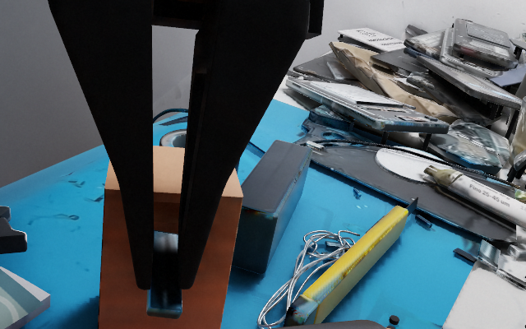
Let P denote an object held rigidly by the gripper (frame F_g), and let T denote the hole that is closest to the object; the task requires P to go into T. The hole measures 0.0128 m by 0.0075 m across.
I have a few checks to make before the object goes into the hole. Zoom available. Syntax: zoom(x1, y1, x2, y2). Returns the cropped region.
zoom(70, 169, 230, 329)
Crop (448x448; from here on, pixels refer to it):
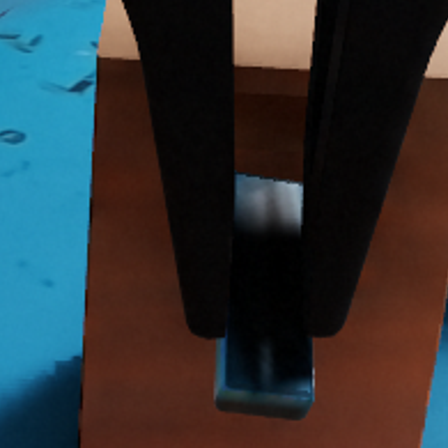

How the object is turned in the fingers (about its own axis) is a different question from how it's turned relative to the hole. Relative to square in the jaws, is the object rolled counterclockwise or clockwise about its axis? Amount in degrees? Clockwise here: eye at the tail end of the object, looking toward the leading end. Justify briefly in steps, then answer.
Across its leading end, its midline runs from (224, 178) to (306, 192)
Square in the fingers, that would run from (222, 184) to (308, 186)
So it's rolled about 13° clockwise
Answer: Clockwise, 13°

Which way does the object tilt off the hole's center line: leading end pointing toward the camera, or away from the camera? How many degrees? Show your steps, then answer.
Leading end at (265, 185)
20 mm back along its center line: (264, 331)
If it were straight, that would be at (268, 298)
The difference has a component of 35.5 px away from the camera
At about 8.14 px/mm, that's 35.5 / 8.14 = 4.4 mm
Its tail end leans asin(4.4 / 20) = 13° that way, so its leading end points toward the camera
Answer: Toward, 13°

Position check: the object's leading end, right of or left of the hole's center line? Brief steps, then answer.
Leading end at (265, 185), hole at (279, 123)
Gap along the axis ≈ 10.3 mm
Pushed straight in, it lands at (264, 136)
Its miss has a component of 15.7 px left
Scale that way ≈ 8.77 px/mm
Offset = 15.7 / 8.77 = 1.8 mm
Answer: Left

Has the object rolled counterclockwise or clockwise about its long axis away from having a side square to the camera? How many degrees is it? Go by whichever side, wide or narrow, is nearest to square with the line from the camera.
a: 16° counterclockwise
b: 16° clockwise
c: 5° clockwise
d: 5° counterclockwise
b

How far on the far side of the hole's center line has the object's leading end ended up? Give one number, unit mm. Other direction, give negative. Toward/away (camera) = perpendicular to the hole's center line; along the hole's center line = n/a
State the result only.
1.7

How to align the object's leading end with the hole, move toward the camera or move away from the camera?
Toward

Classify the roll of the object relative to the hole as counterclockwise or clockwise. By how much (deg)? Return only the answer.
Clockwise, 11°
